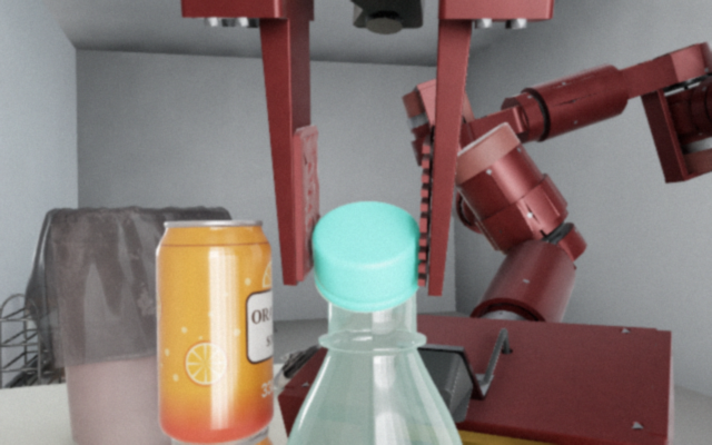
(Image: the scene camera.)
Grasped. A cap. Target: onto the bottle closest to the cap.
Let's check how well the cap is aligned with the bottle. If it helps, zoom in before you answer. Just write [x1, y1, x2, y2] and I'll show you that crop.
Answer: [260, 180, 450, 370]
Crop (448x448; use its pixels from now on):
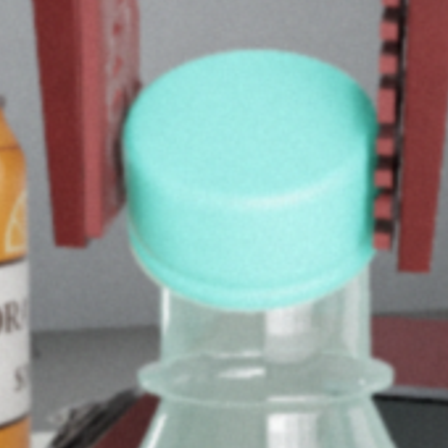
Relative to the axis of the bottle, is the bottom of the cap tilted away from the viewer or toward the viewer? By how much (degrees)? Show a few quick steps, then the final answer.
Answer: If it were straight, the cap would be seen about 85° from end-on
It's seen about 48° from end-on
Its top leans 85 - 48 = 37° toward the viewer, so its bottom points away from the viewer
Answer: away, 37 deg
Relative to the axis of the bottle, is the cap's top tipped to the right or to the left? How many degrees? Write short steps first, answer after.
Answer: Bottom at (255, 221)
10 mm back along its center line: (252, 162)
If it were straight, that would be at (254, 145)
The difference has a component of 1.8 px to the left
At about 7.77 px/mm, that's 1.8 / 7.77 = 0.2 mm
Its top leans asin(0.2 / 10) = 1° that way, so its bottom points to the right
Answer: left, 1 deg
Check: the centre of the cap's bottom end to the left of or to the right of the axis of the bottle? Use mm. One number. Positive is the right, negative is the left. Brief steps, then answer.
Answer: Bottom at (255, 221), bottle at (265, 367)
Gap along the axis ≈ 19.6 mm
Pushed straight on, it lands at (257, 370)
Its miss has a component of 7.8 px to the left
Scale that way ≈ 7.61 px/mm
Offset = 7.8 / 7.61 = 1.0 mm
Answer: -1.0
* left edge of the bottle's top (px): (137, 369)
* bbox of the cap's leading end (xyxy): [129, 142, 383, 312]
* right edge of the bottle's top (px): (393, 365)
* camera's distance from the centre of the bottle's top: 20.0 cm
